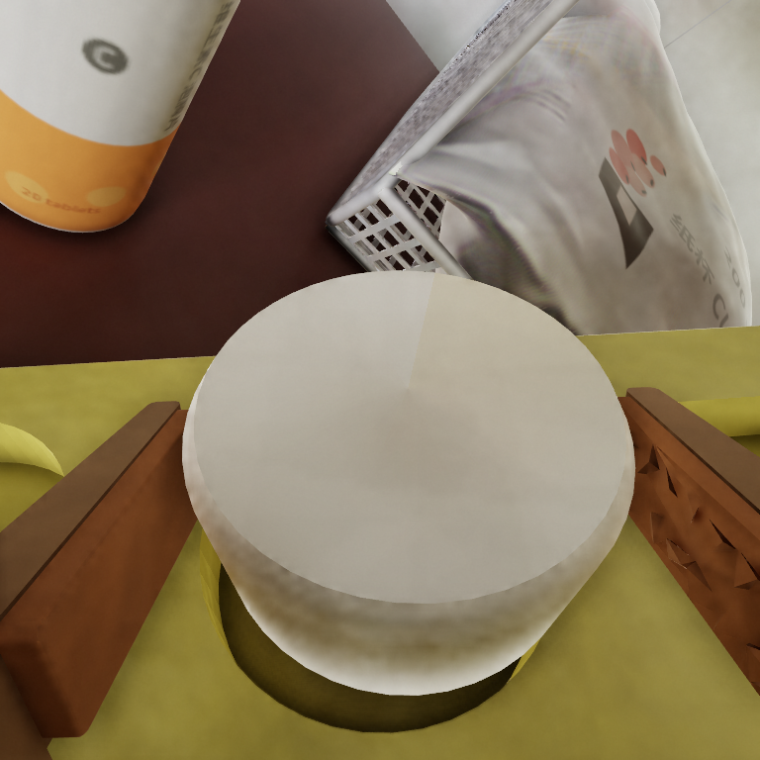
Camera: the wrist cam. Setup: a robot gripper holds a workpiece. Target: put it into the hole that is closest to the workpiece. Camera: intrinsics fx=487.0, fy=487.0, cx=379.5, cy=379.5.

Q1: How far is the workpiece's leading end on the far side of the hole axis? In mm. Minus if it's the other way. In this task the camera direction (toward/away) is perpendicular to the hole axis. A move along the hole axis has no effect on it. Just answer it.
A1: 0.0

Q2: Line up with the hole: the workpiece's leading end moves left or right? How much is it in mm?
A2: Left, 2.7 mm

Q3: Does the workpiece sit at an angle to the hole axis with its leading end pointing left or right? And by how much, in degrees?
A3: Right, 1°

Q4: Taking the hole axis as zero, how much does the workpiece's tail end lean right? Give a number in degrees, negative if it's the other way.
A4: -1
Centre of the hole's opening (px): [380, 520]
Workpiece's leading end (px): [400, 494]
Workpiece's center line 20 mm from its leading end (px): [407, 406]
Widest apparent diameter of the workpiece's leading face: 356 px
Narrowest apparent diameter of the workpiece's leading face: 321 px
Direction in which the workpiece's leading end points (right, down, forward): [-0.01, 0.69, 0.72]
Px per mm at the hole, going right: 6.2
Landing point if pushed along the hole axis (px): [396, 522]
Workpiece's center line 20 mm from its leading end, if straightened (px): [410, 406]
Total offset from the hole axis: 2.7 mm
